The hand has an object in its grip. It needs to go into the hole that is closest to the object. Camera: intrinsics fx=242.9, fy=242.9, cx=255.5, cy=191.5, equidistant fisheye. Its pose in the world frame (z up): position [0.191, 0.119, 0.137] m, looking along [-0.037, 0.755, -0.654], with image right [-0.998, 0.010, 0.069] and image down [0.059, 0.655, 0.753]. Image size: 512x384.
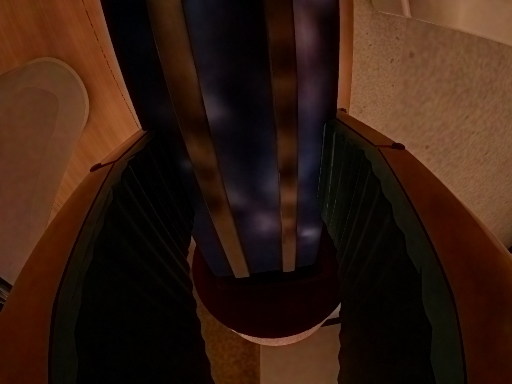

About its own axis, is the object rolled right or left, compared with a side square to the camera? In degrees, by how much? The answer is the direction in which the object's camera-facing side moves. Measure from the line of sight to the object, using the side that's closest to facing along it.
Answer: 3 degrees left

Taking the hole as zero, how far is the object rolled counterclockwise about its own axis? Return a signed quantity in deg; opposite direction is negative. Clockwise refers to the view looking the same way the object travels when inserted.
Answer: 1

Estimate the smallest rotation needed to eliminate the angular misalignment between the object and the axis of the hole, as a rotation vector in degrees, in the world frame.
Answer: [-5, 0, 1]

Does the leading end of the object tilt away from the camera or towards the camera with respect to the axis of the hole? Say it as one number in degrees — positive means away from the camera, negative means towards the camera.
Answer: -5

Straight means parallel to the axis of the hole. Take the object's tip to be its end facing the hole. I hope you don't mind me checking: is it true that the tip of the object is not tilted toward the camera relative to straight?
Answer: No

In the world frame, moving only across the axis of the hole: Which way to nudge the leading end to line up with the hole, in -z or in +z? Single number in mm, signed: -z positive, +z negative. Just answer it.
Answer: 0.5

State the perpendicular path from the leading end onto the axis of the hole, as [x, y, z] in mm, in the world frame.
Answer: [-4.4, -0.4, -0.5]

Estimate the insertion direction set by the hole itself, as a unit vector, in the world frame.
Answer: [-0.10, 0.99, 0.00]
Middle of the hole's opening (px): (271, 255)
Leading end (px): (262, 250)
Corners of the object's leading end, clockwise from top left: (215, 233), (304, 221), (316, 267), (214, 280)
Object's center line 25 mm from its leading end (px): (258, 223)
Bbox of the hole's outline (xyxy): [223, 225, 324, 287]
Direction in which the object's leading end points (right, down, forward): [0.11, 0.71, 0.70]
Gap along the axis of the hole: 9.3 mm
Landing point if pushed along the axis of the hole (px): (264, 257)
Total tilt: 5 degrees
